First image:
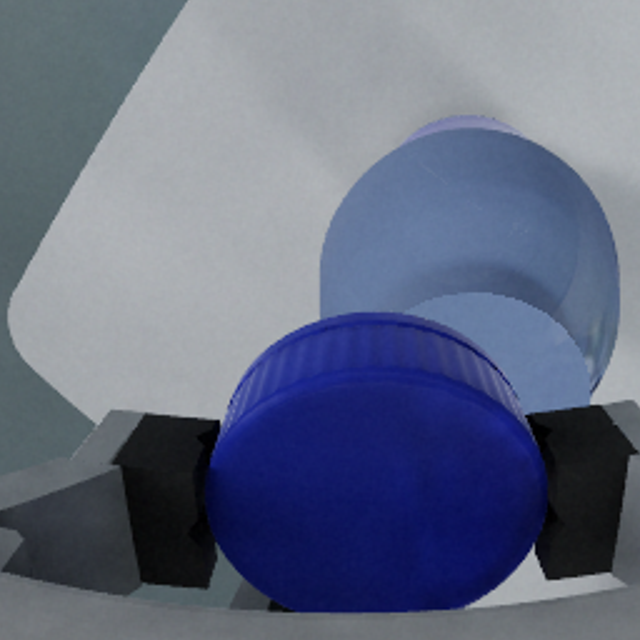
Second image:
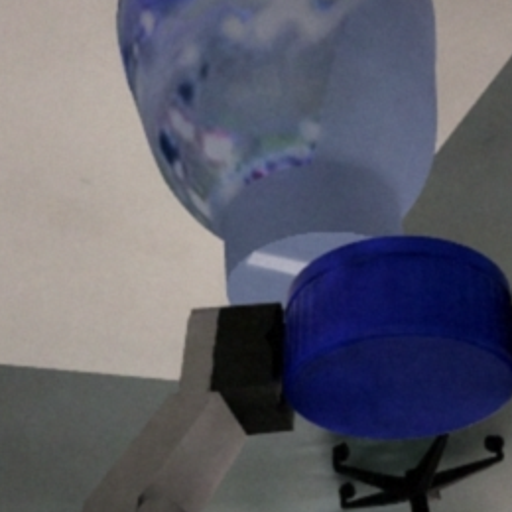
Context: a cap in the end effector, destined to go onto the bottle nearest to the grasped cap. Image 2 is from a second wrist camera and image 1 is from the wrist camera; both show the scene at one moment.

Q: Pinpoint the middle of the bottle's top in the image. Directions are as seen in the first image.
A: [474, 402]

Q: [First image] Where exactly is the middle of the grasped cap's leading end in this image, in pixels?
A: [374, 444]

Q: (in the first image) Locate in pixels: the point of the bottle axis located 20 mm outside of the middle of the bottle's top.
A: [477, 469]

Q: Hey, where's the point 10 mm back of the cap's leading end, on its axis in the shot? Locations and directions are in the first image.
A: [375, 482]

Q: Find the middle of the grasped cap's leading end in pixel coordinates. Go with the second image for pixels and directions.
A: [399, 305]

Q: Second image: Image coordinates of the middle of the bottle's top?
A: [322, 288]

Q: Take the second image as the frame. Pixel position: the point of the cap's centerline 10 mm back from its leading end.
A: [402, 353]

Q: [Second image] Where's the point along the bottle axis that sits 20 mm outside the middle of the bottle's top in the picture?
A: [336, 381]

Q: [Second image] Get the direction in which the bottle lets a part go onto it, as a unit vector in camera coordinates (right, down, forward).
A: [-0.20, -0.82, 0.54]

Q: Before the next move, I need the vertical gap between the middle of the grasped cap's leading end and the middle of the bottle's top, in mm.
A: 8.9

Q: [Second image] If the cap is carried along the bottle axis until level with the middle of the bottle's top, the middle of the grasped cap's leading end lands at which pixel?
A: [391, 265]

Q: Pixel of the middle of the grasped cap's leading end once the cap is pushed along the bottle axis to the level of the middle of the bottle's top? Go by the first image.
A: [381, 416]

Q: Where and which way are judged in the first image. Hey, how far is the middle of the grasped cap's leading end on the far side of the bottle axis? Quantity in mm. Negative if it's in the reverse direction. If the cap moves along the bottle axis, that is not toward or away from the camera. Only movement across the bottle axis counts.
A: 3.8

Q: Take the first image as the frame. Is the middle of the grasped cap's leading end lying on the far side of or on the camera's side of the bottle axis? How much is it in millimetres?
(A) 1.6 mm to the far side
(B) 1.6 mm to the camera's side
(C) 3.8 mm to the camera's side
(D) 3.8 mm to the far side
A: D

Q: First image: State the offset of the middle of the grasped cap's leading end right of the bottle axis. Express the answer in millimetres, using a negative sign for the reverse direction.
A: -13.3

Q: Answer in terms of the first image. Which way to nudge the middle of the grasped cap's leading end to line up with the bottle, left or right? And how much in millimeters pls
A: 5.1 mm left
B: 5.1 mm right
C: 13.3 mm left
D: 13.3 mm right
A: D

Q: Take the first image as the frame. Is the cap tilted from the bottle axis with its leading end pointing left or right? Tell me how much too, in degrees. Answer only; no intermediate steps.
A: 8° left

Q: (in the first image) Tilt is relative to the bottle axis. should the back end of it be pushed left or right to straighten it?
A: left

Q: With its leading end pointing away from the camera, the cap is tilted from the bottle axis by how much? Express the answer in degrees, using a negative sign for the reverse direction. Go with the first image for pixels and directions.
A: -1

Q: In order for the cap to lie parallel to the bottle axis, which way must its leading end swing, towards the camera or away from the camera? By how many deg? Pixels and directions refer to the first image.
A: 1° away
